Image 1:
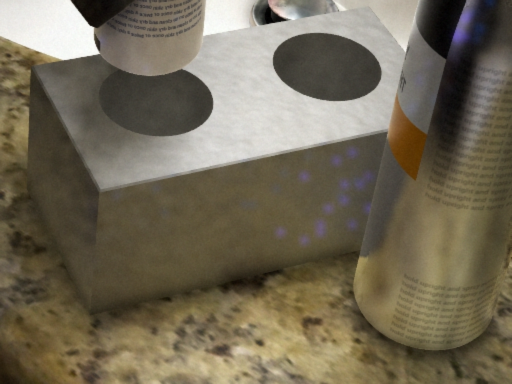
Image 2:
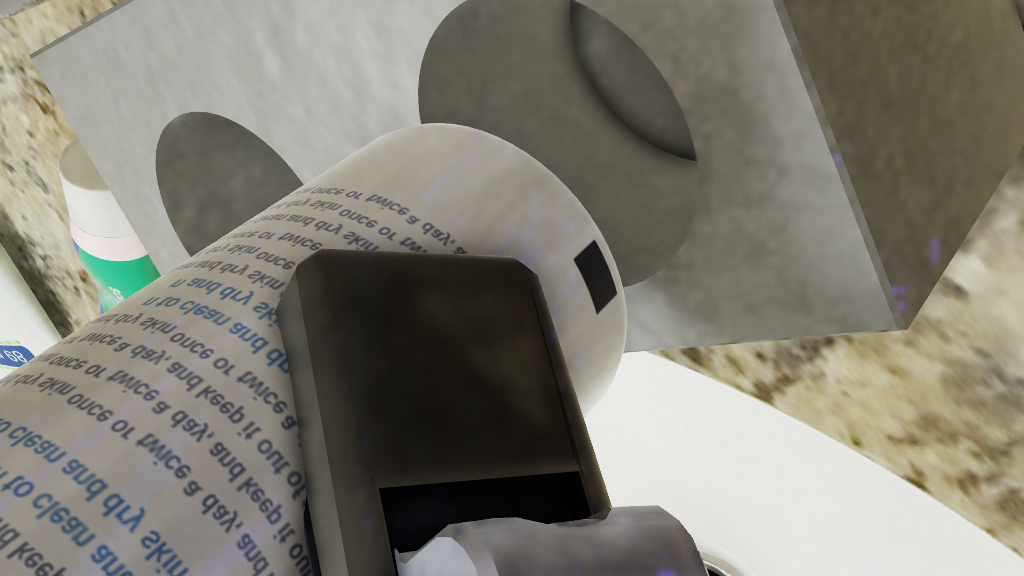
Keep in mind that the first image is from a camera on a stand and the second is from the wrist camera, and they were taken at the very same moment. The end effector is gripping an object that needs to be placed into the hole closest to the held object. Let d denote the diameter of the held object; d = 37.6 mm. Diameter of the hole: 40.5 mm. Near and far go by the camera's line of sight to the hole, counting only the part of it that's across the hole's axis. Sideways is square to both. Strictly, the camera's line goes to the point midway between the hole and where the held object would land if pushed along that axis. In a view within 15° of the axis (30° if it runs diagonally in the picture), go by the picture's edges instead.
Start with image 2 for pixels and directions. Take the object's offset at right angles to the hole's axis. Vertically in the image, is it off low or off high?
Low

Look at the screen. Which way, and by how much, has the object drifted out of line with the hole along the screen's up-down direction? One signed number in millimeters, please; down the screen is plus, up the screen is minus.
+6.4 mm

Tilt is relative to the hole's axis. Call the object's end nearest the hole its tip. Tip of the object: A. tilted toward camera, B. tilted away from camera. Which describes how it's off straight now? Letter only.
B

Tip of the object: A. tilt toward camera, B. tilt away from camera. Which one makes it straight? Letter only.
A
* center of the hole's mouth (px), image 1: (156, 98)
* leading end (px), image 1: (147, 44)
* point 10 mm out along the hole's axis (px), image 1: (158, 76)
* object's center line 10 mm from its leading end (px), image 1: (149, 22)
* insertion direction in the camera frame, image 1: [-0.12, 0.74, 0.67]
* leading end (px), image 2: (489, 269)
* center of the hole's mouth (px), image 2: (549, 148)
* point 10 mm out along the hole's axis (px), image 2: (502, 185)
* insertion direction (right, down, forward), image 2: [0.56, -0.51, 0.65]
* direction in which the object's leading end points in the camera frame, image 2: [0.54, -0.48, 0.69]
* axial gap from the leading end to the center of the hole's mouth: 20.0 mm
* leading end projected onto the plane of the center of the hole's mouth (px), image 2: (583, 187)
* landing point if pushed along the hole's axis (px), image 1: (143, 89)

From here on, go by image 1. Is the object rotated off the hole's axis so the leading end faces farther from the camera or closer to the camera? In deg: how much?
3° farther

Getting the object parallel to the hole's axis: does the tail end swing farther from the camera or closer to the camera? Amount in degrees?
3° farther
